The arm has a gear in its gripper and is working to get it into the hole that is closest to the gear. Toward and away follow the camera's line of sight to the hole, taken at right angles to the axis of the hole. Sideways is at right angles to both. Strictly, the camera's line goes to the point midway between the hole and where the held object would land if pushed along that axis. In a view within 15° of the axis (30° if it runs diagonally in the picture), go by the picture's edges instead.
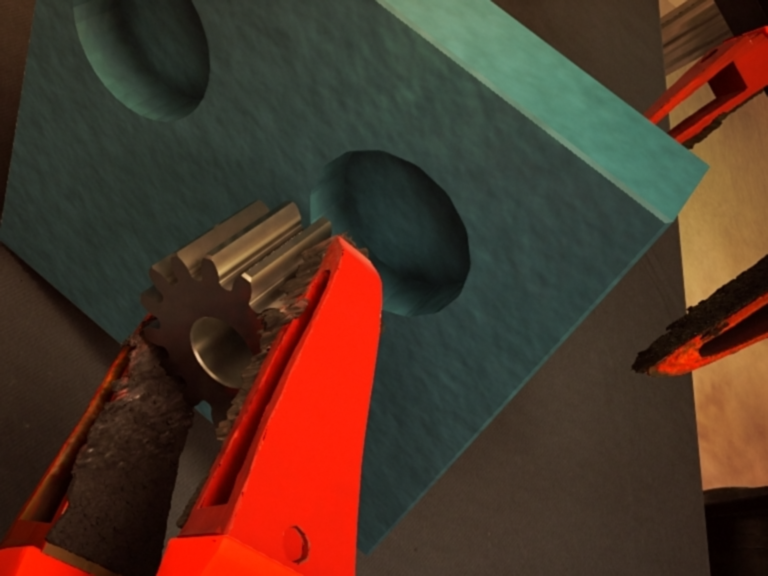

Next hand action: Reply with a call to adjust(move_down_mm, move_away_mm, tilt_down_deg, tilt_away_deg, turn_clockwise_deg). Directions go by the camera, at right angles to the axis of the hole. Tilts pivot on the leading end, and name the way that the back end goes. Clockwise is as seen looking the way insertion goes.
adjust(3.4, -1.5, 2, 1, 0)
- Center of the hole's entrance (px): [386, 236]
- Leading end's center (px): [299, 291]
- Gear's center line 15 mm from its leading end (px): [255, 326]
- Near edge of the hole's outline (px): [442, 188]
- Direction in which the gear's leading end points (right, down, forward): [0.52, -0.46, 0.72]
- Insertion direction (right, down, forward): [0.51, -0.49, 0.71]
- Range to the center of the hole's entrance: 21.9 cm
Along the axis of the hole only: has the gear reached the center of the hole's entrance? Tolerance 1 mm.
No
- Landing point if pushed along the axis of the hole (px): [373, 228]
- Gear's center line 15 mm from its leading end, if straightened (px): [256, 328]
